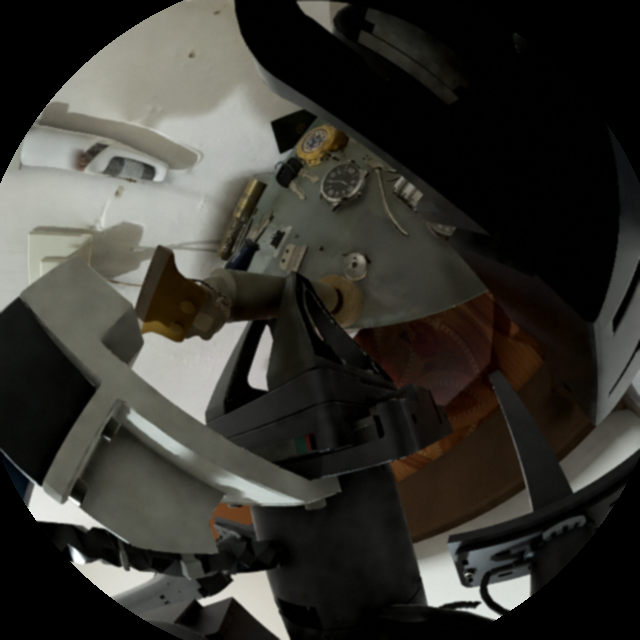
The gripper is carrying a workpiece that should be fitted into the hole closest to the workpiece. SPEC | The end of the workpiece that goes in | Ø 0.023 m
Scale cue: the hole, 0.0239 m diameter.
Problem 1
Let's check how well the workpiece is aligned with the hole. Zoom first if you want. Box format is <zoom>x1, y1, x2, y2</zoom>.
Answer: <zoom>230, 250, 350, 370</zoom>
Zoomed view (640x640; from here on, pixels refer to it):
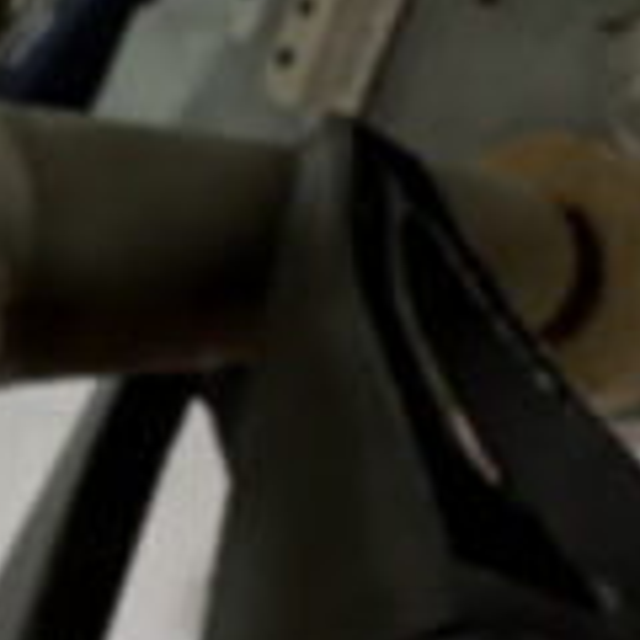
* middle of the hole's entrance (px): (532, 272)
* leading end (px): (517, 258)
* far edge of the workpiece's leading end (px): (460, 249)
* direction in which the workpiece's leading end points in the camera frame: [0.45, -0.07, 0.89]
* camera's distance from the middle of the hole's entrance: 18.9 cm
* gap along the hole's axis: 2 mm
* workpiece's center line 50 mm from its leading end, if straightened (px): (285, 217)
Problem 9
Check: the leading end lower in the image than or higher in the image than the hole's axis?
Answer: higher
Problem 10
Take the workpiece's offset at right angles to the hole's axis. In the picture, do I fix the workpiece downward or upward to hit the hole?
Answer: Fix it downward in the picture.
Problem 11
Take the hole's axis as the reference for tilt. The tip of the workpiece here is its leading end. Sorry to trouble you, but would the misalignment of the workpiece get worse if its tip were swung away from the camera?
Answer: Yes
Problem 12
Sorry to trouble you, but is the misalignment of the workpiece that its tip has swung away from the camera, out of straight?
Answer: Yes
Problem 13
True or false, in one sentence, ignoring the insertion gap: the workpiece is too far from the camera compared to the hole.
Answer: True, it is too far from the camera.
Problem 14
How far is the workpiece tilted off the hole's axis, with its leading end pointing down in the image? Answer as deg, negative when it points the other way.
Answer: -4
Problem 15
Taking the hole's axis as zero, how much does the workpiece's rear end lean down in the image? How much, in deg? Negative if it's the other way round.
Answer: +4
